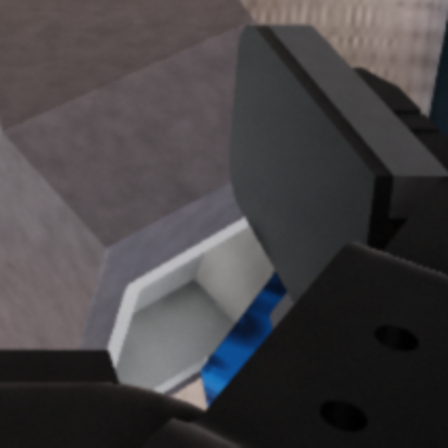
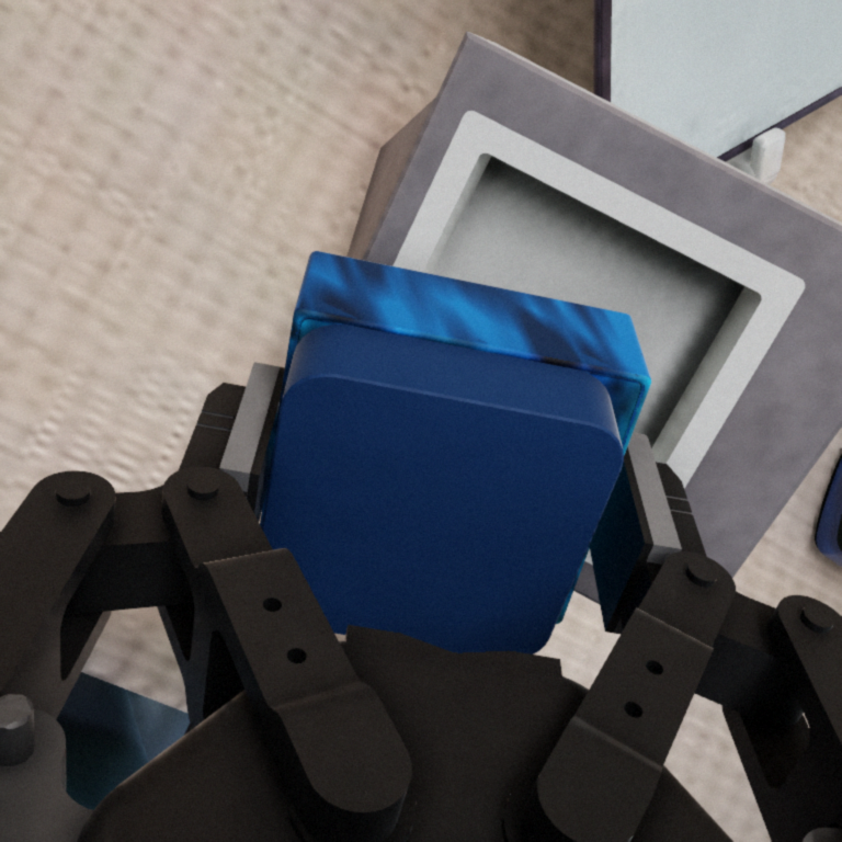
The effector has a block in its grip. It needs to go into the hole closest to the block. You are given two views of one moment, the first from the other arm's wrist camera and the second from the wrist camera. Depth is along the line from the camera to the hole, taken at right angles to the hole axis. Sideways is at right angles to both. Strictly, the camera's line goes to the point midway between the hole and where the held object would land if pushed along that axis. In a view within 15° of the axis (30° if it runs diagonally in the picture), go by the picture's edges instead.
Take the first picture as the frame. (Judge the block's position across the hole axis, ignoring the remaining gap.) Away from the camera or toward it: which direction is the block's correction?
Toward the camera.
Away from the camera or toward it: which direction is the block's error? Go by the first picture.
Away from the camera.
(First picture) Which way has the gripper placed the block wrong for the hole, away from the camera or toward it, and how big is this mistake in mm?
Away from the camera, 22.7 mm.
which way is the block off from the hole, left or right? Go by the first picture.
right
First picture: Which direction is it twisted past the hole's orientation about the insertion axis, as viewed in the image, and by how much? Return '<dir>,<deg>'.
counterclockwise,12
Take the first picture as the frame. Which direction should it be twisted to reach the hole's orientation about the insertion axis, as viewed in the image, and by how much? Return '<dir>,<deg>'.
clockwise,12
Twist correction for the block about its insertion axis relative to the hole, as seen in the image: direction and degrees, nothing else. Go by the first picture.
clockwise 12°
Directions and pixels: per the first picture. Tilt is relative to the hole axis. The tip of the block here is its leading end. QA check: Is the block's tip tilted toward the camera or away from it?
The tip is tilted 7° away from the camera.
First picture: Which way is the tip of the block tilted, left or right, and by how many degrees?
Left, 18 degrees
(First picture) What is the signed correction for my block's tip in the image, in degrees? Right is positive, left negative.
18°
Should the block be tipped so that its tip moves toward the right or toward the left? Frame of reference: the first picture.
Its tip should move toward the right.
